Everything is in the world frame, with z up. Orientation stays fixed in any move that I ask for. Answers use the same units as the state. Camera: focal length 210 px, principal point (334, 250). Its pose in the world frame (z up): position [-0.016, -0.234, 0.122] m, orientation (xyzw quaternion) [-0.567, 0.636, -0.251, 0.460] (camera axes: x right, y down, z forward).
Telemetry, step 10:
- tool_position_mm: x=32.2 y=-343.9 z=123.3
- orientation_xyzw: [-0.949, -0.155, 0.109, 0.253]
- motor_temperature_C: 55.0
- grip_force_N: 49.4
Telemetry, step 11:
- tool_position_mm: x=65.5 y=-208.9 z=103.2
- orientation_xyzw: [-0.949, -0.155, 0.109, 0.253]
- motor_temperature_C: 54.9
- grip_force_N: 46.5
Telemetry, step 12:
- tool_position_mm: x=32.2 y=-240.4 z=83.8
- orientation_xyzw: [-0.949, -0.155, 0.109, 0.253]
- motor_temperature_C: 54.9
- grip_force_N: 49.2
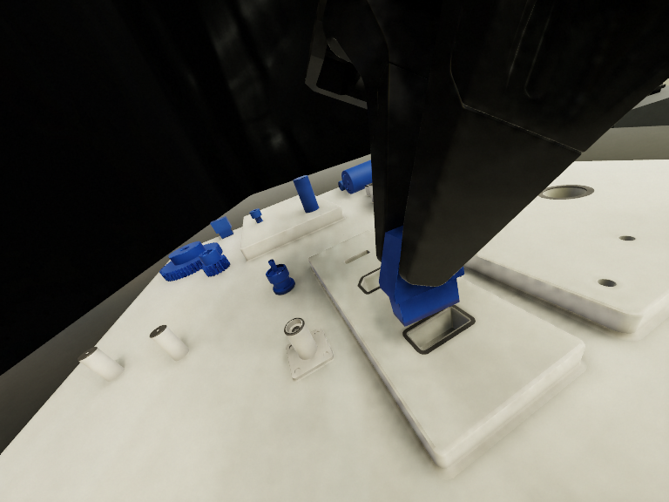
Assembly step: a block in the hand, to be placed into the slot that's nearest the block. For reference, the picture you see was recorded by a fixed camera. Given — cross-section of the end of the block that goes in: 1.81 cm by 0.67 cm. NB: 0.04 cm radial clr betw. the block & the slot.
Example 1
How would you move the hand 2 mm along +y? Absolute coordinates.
x=32.2 y=-238.4 z=83.8
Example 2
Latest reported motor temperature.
54.9 C
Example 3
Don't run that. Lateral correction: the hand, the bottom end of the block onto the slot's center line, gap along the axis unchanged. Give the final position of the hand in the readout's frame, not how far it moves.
x=35.6 y=-244.1 z=83.8
